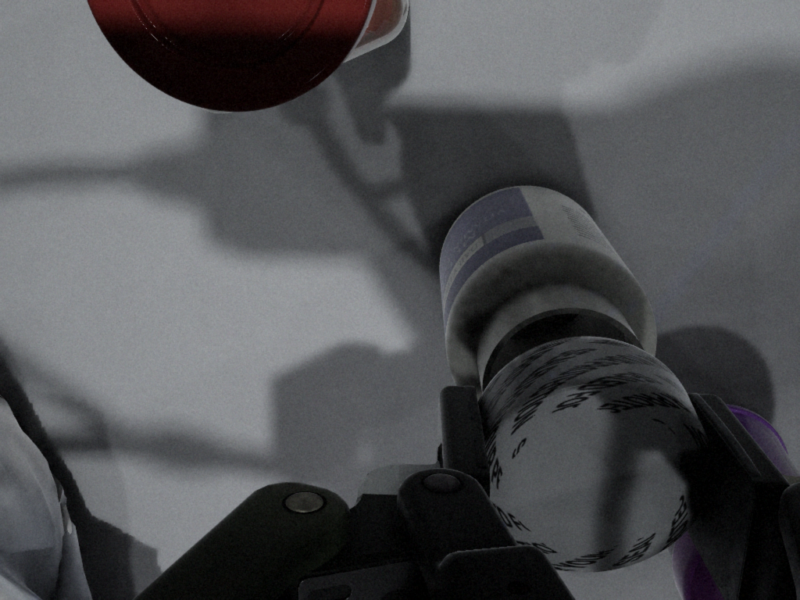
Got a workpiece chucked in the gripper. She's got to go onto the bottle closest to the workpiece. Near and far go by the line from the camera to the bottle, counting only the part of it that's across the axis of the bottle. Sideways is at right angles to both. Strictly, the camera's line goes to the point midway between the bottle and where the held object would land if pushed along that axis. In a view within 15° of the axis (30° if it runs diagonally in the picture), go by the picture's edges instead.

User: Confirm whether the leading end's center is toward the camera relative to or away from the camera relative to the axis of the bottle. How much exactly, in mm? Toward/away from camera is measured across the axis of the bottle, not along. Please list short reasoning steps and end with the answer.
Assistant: Leading end at [578, 428], bottle at [566, 386]
Gap along the axis ≈ 17.0 mm
Pushed straight on, it lands at [564, 388]
Its miss has a component of 0.7 px away from the camera
Scale that way ≈ 4.54 px/mm
Offset = 0.7 / 4.54 = 0.2 mm
Final answer: Away, 0.2 mm

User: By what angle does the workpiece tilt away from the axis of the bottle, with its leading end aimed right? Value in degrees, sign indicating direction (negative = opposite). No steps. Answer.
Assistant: +3

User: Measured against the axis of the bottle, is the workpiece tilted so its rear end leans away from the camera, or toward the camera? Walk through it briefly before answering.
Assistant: Leading end at [578, 428]
10 mm back along its center line: [587, 461]
If it were straight, that would be at [588, 455]
The difference has a component of 5.1 px away from the camera
At about 5.12 px/mm, that's 5.1 / 5.12 = 1.0 mm
Its rear end leans asin(1.0 / 10) = 6° that way, so its leading end points toward the camera
Final answer: Away

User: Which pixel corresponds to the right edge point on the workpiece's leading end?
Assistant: [684, 396]

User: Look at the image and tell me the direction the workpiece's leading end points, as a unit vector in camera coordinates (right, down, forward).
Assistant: [0.03, -0.44, 0.90]

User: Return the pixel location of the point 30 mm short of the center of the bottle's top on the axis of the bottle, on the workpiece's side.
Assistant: [594, 462]

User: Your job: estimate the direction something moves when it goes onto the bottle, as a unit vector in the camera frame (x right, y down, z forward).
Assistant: [0.01, -0.34, 0.94]

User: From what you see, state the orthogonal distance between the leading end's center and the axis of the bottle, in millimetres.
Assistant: 0.6 mm
